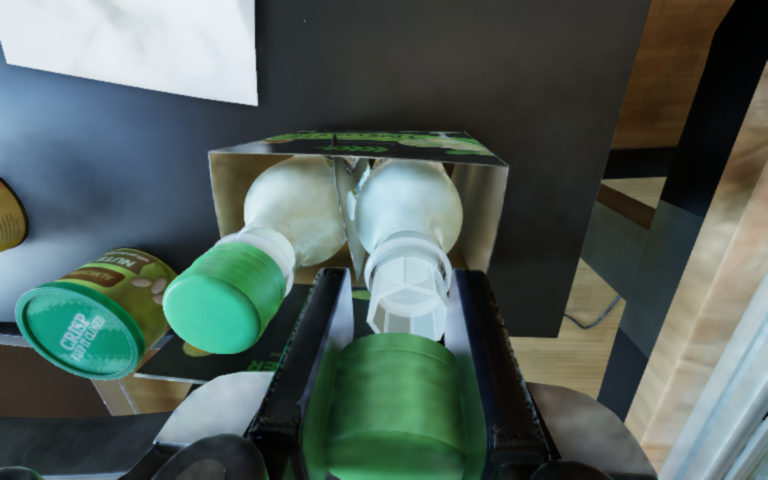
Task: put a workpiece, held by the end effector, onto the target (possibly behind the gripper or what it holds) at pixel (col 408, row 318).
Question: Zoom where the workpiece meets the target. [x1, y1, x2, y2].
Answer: [230, 190, 520, 480]
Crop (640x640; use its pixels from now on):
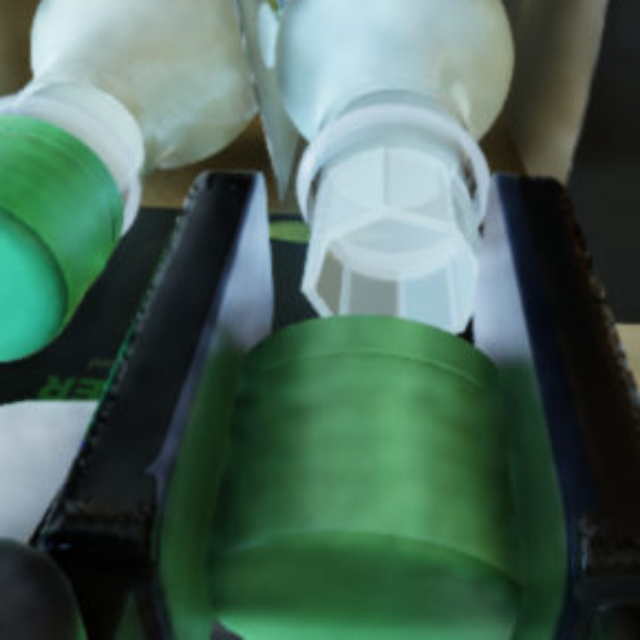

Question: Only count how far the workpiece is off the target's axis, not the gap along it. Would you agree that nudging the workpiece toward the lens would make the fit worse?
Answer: No

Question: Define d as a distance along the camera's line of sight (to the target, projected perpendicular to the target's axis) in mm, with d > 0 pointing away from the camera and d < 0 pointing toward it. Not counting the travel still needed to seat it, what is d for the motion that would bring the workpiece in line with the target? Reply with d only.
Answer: -1.7

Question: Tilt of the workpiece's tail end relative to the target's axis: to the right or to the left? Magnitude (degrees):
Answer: left, 1°

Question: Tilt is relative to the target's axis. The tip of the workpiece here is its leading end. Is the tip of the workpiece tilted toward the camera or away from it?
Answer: toward

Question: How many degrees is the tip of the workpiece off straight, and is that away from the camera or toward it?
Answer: 11°, toward the camera
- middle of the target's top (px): [393, 284]
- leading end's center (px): [369, 400]
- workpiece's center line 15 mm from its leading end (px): [362, 581]
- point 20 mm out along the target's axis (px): [394, 436]
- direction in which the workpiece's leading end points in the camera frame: [0.07, -0.59, 0.81]
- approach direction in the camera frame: [0.07, -0.43, 0.90]
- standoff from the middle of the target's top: 14.7 mm
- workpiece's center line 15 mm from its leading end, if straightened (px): [364, 562]
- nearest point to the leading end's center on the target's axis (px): [393, 387]
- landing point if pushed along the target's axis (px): [373, 296]
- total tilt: 11°
